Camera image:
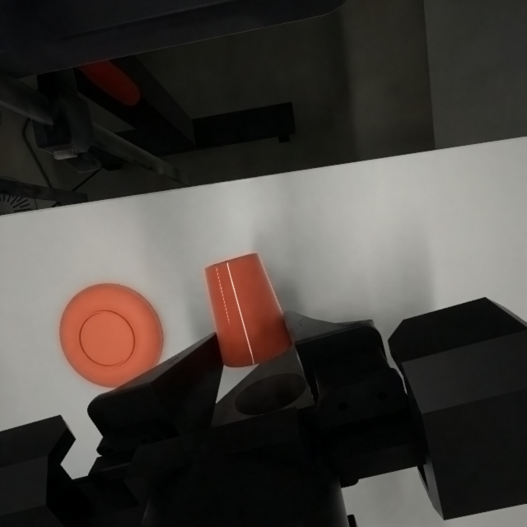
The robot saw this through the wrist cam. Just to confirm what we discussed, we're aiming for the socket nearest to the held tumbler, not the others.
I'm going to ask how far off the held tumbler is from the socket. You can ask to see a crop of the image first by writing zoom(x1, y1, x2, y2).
zoom(180, 230, 460, 510)
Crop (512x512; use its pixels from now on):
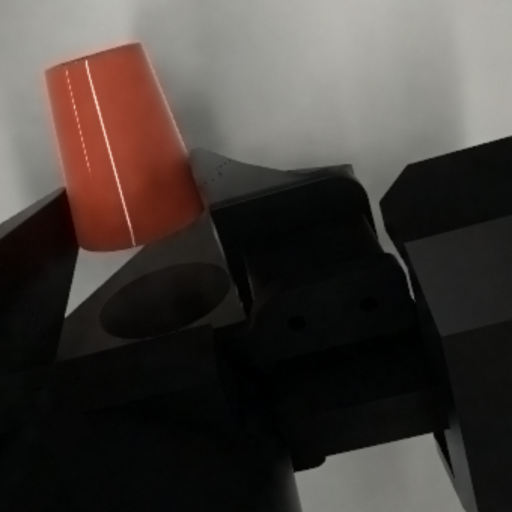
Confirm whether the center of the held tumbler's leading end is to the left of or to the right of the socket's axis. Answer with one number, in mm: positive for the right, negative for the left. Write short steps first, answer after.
Leading end at (142, 221), socket at (164, 297)
Gap along the axis ≈ 23.7 mm
Pushed straight in, it lands at (165, 293)
Its miss has a component of 1.5 px to the right
Scale that way ≈ 3.28 px/mm
Offset = 1.5 / 3.28 = 0.5 mm
Answer: +0.5
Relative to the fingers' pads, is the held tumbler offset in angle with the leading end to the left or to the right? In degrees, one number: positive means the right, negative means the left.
-1
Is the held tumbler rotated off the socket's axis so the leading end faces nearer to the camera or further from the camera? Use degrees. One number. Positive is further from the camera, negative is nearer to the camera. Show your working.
If it were straight, the held tumbler would be seen about 72° from end-on
It's seen about 73° from end-on
Its back end leans 73 - 72 = 1° further from the camera, so its leading end points nearer to the camera
Answer: -1
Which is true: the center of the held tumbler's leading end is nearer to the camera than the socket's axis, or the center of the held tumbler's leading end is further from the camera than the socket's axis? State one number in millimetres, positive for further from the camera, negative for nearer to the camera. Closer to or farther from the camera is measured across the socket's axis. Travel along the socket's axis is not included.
+2.4
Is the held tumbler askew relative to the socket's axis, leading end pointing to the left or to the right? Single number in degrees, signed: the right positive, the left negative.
-1
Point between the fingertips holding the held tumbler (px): (136, 176)
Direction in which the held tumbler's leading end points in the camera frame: [0.28, 0.96, 0.06]
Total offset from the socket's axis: 2.4 mm
